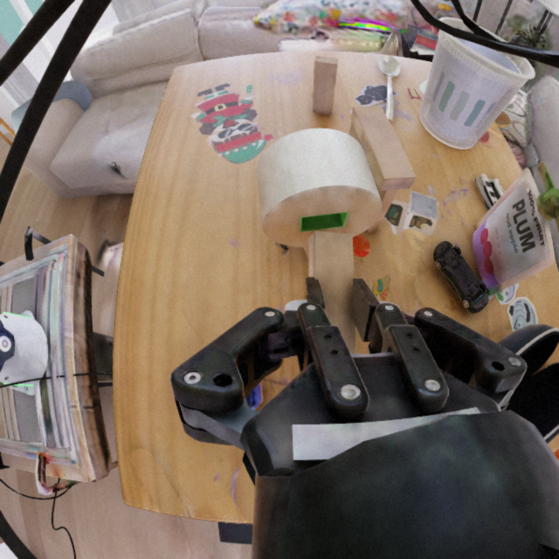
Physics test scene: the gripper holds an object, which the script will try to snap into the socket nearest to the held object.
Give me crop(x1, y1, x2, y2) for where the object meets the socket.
crop(180, 160, 390, 370)
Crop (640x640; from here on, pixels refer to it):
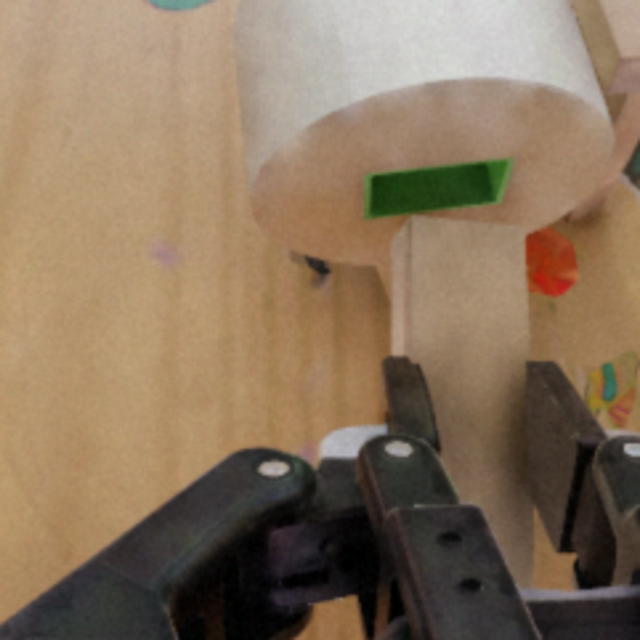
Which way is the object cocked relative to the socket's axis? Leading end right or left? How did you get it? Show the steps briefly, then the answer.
Leading end at [456, 232]
50 mm back along its center line: [461, 472]
If it were straight, that would be at [501, 467]
The difference has a component of 40.6 px left
At about 5.13 px/mm, that's 40.6 / 5.13 = 7.9 mm
Its tail end leans asin(7.9 / 50) = 9° that way, so its leading end points right
So: right
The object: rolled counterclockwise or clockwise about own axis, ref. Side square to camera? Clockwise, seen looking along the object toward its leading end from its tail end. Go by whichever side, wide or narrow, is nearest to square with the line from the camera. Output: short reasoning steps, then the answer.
Across its leading end, its midline runs from [400, 226] to [511, 238]
Square to the camera, that would run from [398, 234] to [515, 231]
So it's rolled about 20° clockwise
So: clockwise
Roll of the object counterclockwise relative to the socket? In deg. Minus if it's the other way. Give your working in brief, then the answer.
Across its leading end, its midline runs from [400, 226] to [511, 238]
Matched to the socket, that would run from [397, 231] to [515, 233]
So it's rolled about 13° clockwise
So: -13
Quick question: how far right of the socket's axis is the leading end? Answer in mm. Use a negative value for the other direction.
2.4
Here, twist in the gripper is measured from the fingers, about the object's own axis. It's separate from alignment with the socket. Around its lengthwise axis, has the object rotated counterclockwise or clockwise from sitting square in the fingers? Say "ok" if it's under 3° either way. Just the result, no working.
clockwise
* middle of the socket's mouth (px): [436, 189]
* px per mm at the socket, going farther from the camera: 2.1
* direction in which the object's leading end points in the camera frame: [0.02, -0.97, 0.22]
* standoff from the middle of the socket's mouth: 12.4 mm
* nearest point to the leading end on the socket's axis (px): [447, 240]
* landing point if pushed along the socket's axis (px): [446, 181]
